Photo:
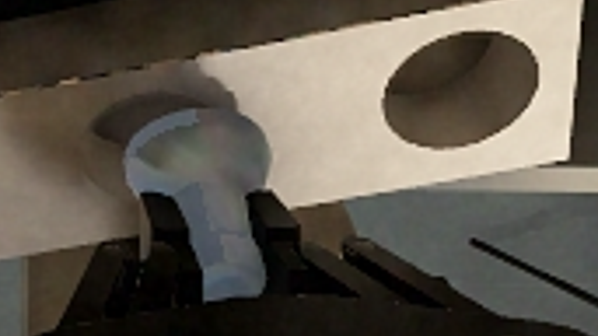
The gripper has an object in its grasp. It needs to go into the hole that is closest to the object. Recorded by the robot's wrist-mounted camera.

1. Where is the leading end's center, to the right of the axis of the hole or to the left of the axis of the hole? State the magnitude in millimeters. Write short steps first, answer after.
Leading end at (195, 154), hole at (153, 149)
Gap along the axis ≈ 4.4 mm
Pushed straight in, it lands at (192, 141)
Its miss has a component of 39.6 px right
Scale that way ≈ 4.0 px/mm
Offset = 39.6 / 4.0 = 9.9 mm
So: right, 9.9 mm
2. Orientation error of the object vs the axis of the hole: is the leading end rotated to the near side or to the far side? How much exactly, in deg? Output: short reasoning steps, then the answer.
If it were straight, the object would be seen about 47° from end-on
It's seen about 55° from end-on
Its tail end leans 55 - 47 = 8° to the far side, so its leading end points to the near side
So: near side, 8°
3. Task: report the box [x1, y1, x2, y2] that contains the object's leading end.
[124, 108, 267, 197]
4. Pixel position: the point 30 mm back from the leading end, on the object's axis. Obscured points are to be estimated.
(223, 275)
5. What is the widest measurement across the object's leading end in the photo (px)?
144 px
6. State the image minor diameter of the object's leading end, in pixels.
87 px
